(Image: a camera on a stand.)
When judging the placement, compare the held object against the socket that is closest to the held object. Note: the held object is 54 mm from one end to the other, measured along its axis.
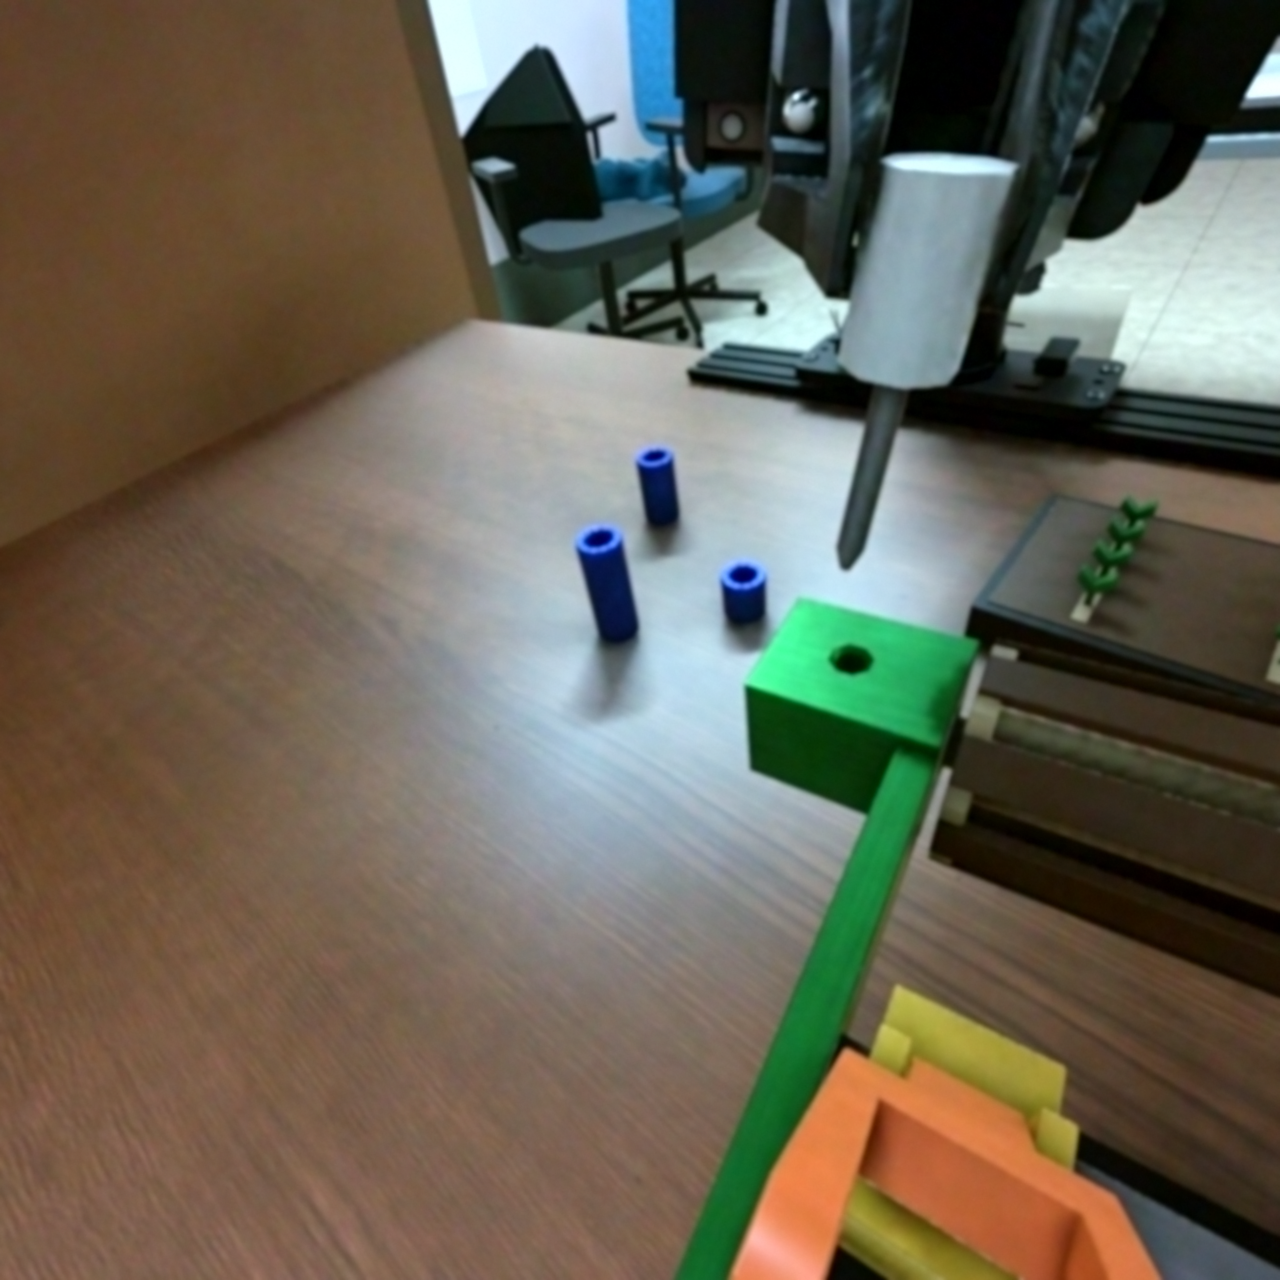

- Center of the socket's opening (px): (850, 659)
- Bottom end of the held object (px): (845, 569)
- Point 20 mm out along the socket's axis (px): (858, 577)
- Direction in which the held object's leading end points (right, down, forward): [-0.01, 0.75, 0.66]
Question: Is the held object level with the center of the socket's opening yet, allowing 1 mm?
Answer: No
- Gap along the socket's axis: 26.2 mm
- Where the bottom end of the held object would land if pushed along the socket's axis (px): (837, 680)
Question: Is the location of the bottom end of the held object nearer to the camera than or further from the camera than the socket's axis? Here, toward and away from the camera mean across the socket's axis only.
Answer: Nearer
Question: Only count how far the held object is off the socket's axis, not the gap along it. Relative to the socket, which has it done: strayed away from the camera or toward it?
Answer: toward
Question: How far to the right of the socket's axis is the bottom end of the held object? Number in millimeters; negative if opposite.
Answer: -2.2
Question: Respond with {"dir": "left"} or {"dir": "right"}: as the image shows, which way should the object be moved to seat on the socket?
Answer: {"dir": "right"}
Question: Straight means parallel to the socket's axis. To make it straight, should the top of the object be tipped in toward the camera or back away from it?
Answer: It should be tipped 4 degrees in toward the camera.
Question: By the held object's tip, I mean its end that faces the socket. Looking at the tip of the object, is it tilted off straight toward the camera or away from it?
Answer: Toward
